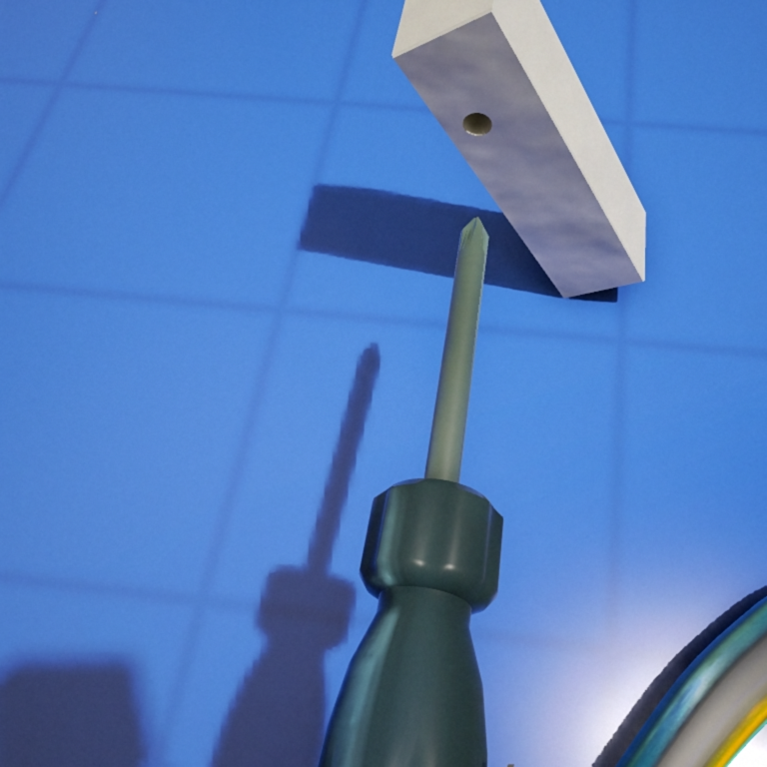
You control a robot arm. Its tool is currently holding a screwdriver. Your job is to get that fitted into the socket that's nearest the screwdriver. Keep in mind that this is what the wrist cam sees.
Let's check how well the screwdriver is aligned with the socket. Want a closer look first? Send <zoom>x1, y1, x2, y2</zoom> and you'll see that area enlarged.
<zoom>390, 60, 680, 350</zoom>
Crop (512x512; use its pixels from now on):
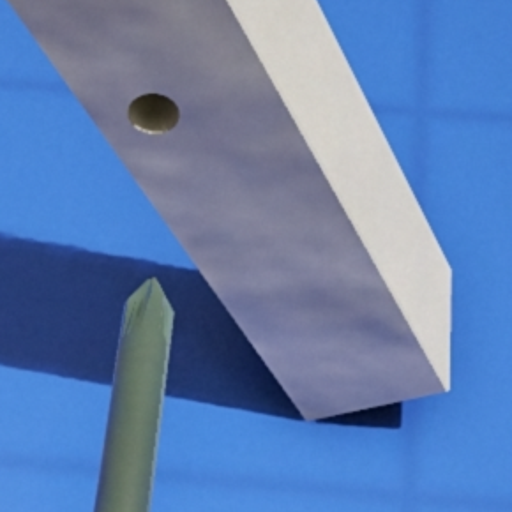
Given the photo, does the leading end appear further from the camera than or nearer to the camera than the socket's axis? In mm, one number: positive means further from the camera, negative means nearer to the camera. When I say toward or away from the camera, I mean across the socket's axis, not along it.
0.6
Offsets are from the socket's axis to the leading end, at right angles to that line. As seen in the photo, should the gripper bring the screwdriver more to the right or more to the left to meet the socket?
It should bring it more to the left.
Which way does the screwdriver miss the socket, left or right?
right
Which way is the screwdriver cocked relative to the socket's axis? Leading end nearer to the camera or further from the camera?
Further
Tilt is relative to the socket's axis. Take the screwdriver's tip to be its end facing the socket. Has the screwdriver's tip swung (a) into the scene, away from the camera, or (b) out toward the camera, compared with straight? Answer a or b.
a
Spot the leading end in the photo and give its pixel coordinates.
(152, 281)
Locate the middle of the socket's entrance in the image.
(153, 114)
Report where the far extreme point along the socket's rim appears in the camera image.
(150, 134)
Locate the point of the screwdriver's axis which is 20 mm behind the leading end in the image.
(136, 401)
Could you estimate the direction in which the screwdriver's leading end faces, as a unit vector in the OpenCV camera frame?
[0.16, -0.82, 0.55]
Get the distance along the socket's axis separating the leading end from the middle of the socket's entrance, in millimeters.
28.0
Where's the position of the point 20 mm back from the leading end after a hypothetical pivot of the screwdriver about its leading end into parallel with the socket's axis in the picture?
(133, 412)
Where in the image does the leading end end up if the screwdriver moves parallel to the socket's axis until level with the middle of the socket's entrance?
(176, 120)
